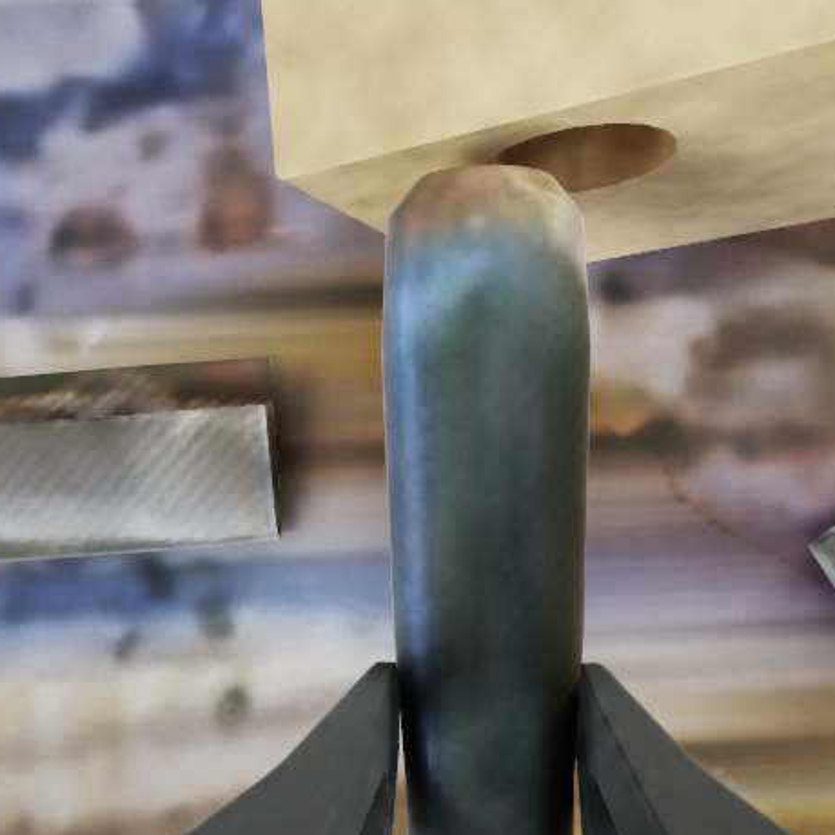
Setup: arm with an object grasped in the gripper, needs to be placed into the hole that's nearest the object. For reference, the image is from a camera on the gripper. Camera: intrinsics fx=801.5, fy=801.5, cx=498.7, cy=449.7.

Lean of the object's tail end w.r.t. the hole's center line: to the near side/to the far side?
Far side

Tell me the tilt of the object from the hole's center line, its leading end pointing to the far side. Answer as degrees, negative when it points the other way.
-5

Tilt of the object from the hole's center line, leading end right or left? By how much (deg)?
5° right

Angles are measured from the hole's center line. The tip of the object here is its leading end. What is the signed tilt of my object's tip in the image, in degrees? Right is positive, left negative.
5°

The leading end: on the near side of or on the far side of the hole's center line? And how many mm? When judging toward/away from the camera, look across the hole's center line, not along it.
13.9 mm to the near side
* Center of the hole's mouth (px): (577, 162)
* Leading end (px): (483, 183)
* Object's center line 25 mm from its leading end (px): (485, 370)
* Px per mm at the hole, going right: 6.7

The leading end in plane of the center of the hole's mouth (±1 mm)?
No
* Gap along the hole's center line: 6.5 mm
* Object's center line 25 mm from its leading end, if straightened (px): (500, 368)
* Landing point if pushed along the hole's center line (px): (479, 135)
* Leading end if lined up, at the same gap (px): (581, 205)
